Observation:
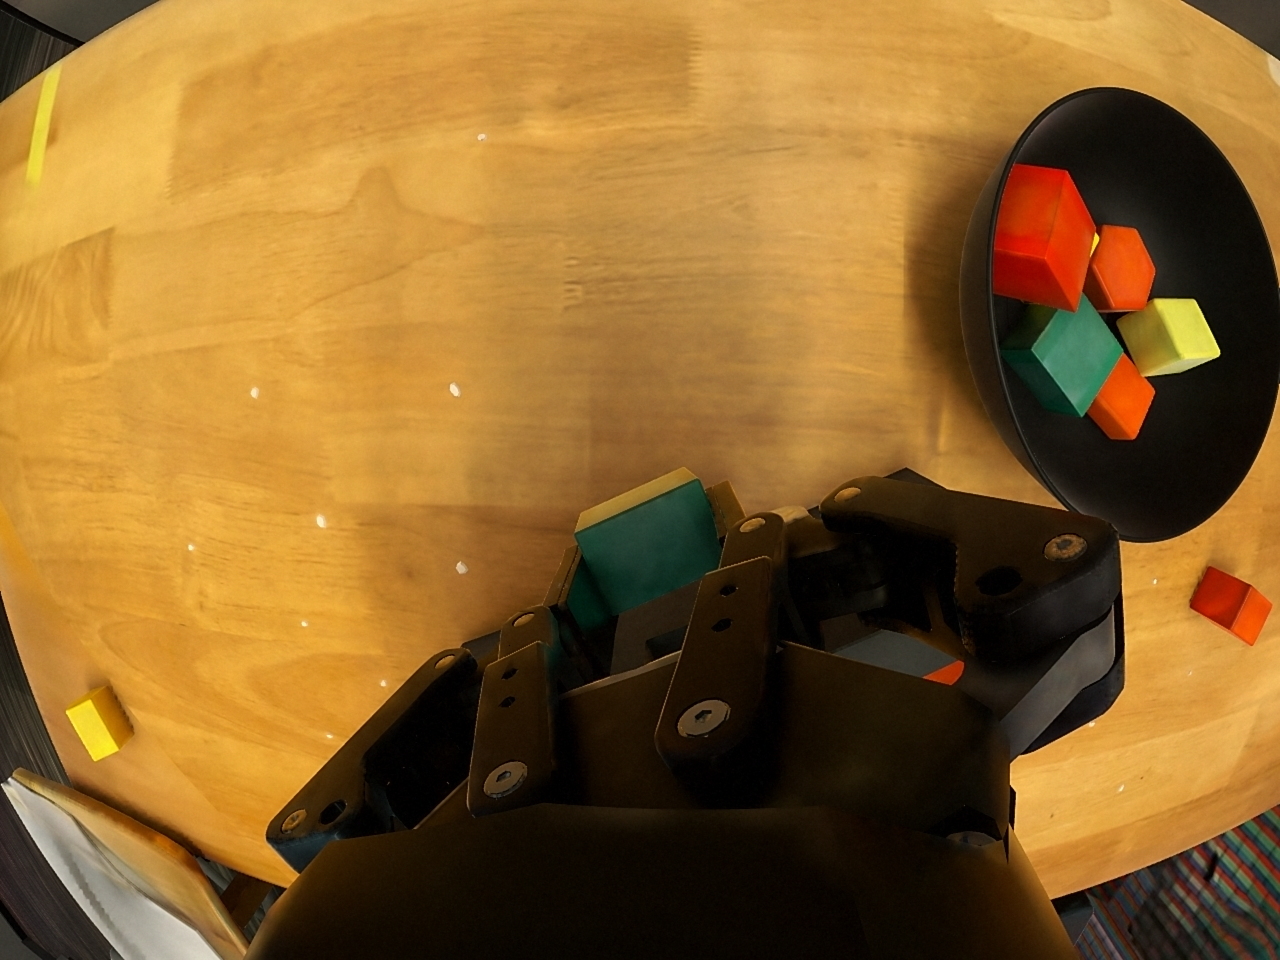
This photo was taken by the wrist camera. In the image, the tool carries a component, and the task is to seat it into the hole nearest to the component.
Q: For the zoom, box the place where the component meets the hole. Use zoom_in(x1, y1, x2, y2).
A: zoom_in(520, 390, 840, 710)
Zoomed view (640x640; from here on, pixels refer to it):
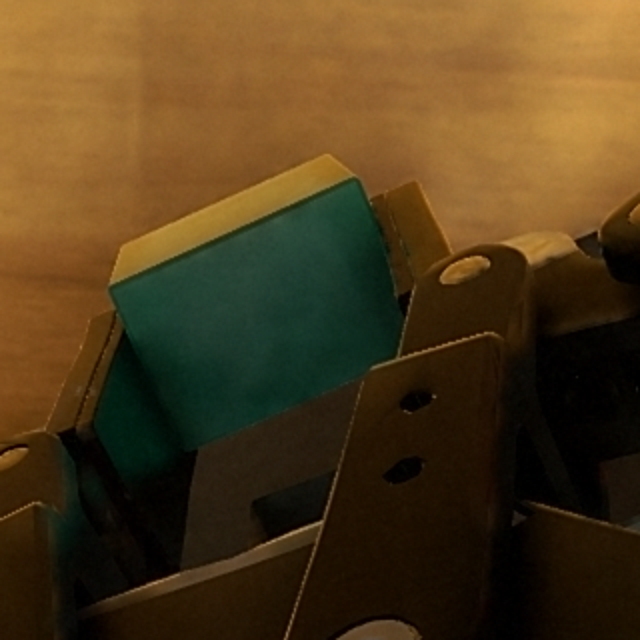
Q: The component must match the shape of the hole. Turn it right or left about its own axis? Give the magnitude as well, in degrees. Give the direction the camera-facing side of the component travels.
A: left, 6.6°
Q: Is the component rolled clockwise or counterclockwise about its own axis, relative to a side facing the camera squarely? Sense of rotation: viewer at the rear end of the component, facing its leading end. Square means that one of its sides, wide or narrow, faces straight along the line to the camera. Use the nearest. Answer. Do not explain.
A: clockwise
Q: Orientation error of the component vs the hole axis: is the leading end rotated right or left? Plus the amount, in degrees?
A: right, 0.3°
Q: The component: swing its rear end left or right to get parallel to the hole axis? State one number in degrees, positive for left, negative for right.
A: -0.3
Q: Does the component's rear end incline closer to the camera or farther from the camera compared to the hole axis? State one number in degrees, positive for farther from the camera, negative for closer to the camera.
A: 2.8
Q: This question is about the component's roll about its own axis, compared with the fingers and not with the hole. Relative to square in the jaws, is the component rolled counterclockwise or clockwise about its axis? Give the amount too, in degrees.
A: counterclockwise, 7.3°
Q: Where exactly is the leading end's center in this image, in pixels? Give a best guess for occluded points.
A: (296, 369)
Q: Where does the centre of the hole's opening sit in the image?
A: (360, 509)
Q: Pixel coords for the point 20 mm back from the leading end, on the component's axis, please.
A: (237, 239)
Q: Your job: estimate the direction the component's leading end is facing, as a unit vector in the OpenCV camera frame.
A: [0.41, 0.90, 0.12]
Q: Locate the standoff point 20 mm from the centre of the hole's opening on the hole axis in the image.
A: (307, 393)
